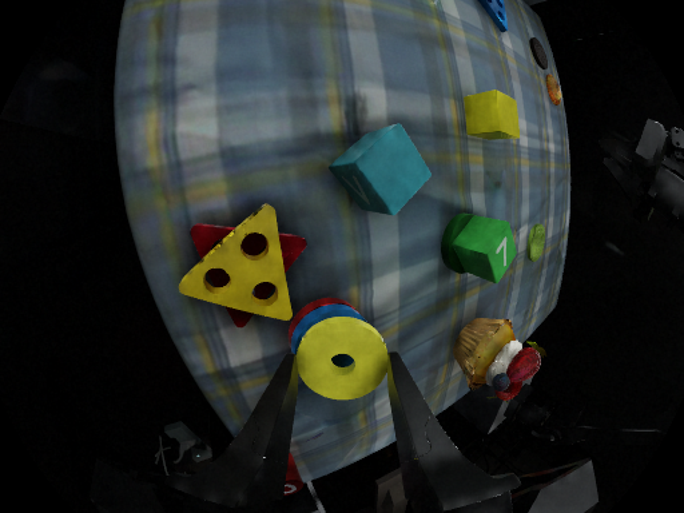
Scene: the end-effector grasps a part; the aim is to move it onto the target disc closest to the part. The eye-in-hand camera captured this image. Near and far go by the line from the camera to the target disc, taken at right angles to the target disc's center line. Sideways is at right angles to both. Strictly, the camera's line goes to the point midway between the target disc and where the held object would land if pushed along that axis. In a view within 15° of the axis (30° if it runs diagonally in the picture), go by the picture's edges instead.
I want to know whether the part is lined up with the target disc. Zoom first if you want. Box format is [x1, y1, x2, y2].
[260, 280, 400, 420]
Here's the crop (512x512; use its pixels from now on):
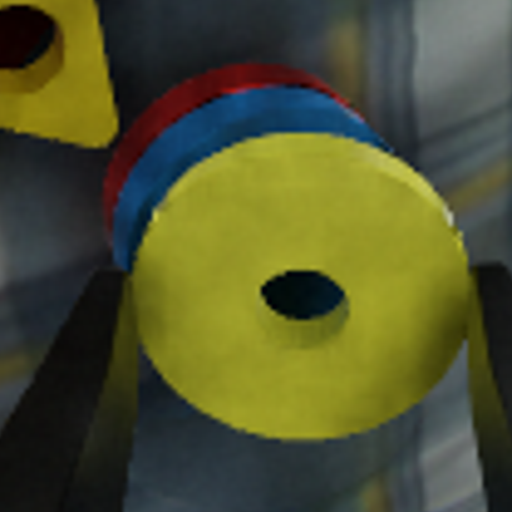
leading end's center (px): [302, 281]
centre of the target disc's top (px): [273, 243]
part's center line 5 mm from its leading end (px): [301, 299]
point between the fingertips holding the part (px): [292, 286]
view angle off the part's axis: 29°
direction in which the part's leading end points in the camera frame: [0.03, -0.11, 0.99]
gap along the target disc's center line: 1.08 cm
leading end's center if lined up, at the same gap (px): [304, 285]
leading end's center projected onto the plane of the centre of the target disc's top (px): [271, 240]
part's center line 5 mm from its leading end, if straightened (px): [318, 302]

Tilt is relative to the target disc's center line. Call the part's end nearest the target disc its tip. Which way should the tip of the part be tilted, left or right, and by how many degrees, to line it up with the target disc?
Left, 18 degrees

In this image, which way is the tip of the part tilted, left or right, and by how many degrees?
Right, 18 degrees

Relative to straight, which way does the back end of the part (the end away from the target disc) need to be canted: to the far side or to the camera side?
Far side

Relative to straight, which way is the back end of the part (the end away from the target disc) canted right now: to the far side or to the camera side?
Camera side

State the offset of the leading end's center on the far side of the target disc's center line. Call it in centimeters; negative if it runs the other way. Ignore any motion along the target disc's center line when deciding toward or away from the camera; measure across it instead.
-0.07
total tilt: 27°
